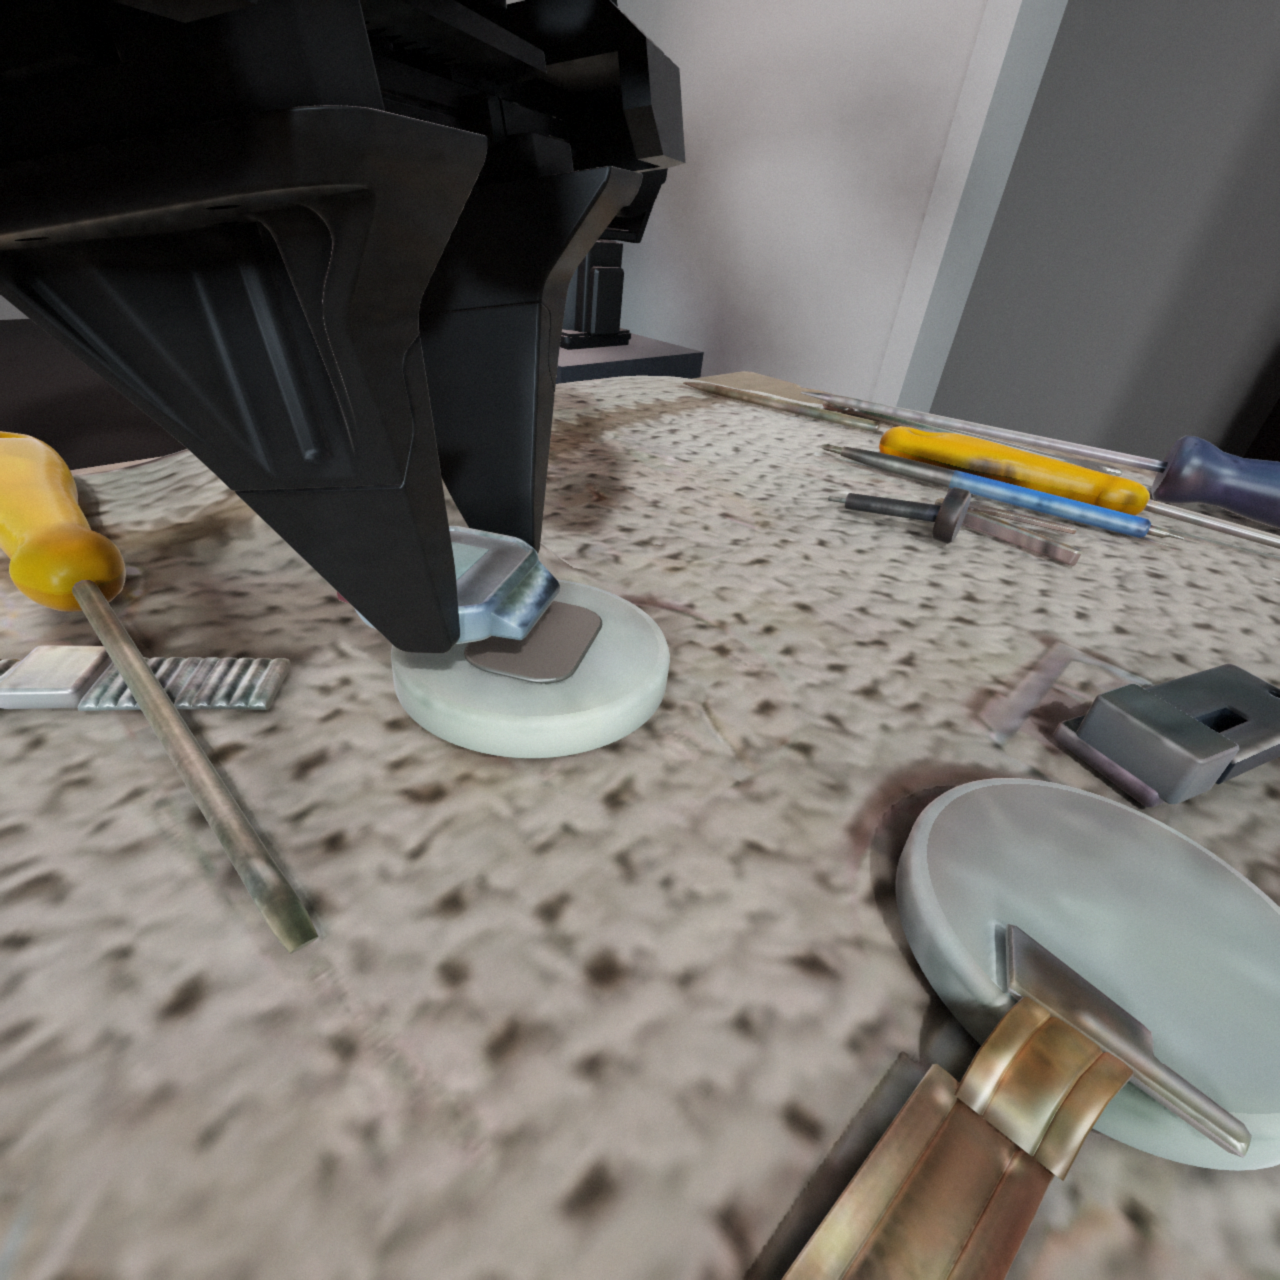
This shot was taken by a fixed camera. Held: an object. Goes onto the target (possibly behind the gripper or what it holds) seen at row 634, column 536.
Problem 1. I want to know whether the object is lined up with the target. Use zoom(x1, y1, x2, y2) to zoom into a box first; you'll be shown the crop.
zoom(190, 370, 670, 850)
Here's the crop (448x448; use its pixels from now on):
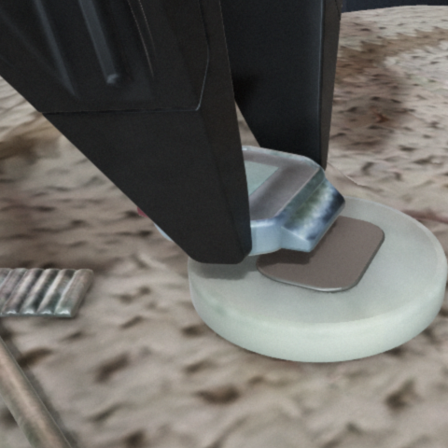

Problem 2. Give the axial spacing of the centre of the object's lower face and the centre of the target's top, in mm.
7.0

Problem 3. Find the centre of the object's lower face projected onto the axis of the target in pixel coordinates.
[324, 219]

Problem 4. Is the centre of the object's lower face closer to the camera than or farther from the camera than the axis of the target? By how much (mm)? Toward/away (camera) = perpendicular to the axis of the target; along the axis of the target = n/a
3.1 mm farther

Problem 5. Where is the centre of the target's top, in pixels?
[323, 246]

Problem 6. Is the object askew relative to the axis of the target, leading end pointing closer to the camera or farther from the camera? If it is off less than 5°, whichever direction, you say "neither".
neither

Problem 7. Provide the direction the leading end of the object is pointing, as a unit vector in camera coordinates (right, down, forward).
[-0.09, 0.84, 0.53]

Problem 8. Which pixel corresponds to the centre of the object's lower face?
[245, 211]

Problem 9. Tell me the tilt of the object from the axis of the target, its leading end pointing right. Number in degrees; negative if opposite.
1

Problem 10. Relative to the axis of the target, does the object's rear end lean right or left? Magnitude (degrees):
1° left
